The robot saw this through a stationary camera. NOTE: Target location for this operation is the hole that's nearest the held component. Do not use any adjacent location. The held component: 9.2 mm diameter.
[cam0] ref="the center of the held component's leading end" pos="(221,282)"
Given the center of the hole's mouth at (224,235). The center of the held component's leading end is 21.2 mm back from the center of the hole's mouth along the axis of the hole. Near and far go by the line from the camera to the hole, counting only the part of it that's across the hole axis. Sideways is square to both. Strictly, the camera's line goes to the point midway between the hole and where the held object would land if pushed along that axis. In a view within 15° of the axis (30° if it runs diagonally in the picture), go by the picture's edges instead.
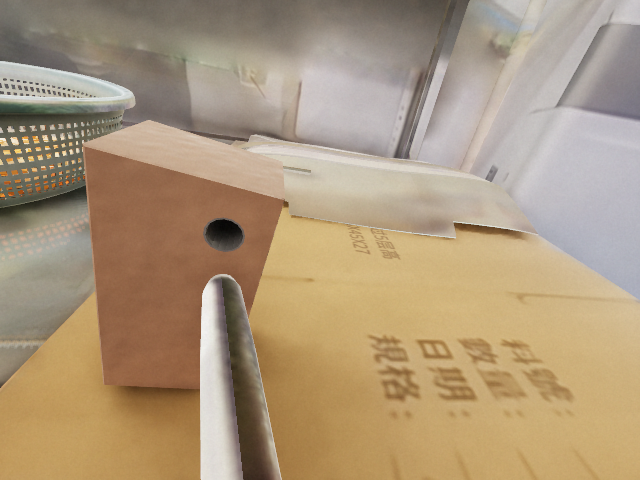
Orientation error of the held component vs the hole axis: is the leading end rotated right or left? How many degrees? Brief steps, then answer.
Leading end at (221,282)
30 mm back along its center line: (235,413)
If it were straight, that would be at (183,424)
The difference has a component of 47.8 px right
At about 7.23 px/mm, that's 47.8 / 7.23 = 6.6 mm
Its rear end leans asin(6.6 / 30) = 13° that way, so its leading end points left
Answer: Left, 13 degrees
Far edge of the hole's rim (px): (220,249)
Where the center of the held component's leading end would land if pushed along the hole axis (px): (233,236)
